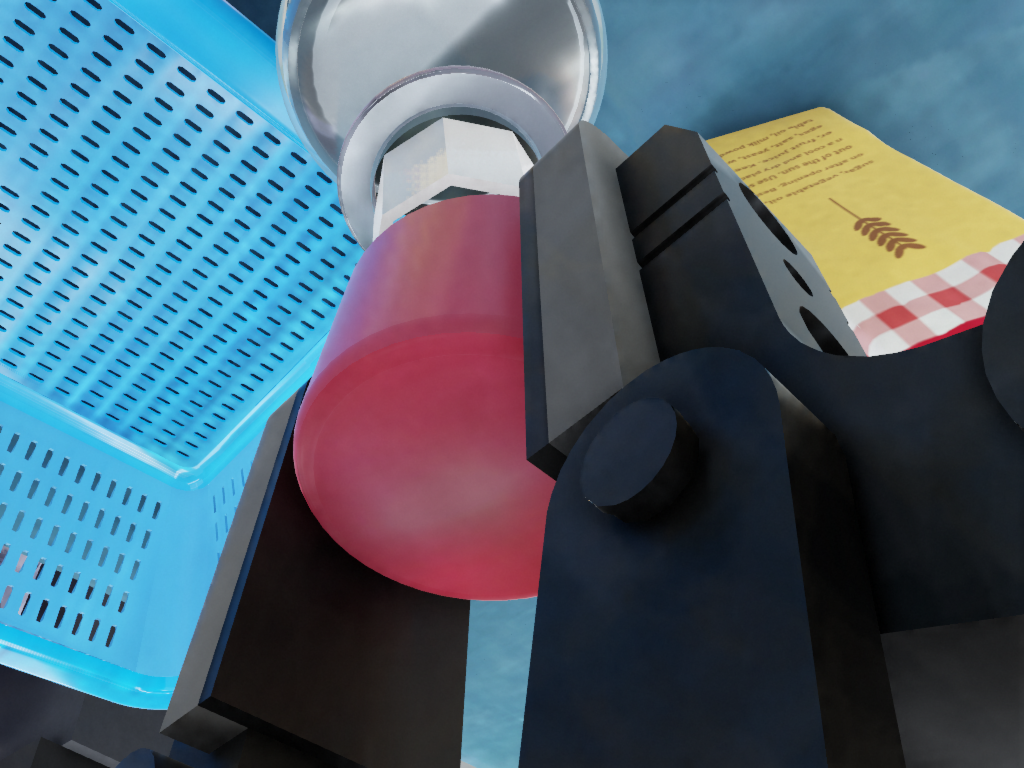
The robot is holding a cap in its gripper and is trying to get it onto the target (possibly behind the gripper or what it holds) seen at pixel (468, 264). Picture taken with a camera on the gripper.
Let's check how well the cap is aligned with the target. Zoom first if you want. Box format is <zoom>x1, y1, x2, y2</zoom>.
<zoom>170, 0, 800, 630</zoom>
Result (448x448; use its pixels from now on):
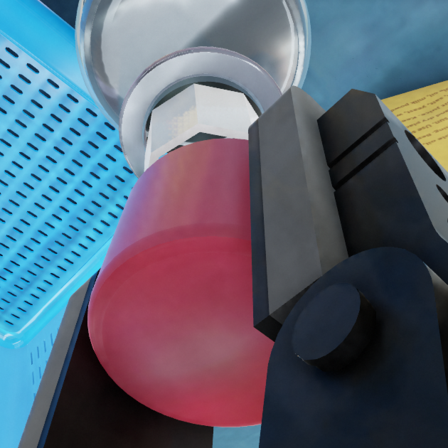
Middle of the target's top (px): (211, 188)
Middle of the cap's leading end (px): (231, 239)
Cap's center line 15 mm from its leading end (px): (223, 312)
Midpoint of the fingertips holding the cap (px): (230, 268)
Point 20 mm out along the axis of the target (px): (220, 256)
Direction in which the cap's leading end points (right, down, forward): [0.05, -0.61, 0.79]
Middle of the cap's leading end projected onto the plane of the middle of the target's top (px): (218, 152)

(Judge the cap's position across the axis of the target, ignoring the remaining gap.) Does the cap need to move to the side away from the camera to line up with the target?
Yes

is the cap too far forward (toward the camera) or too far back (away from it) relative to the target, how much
too far forward, 6.7 mm
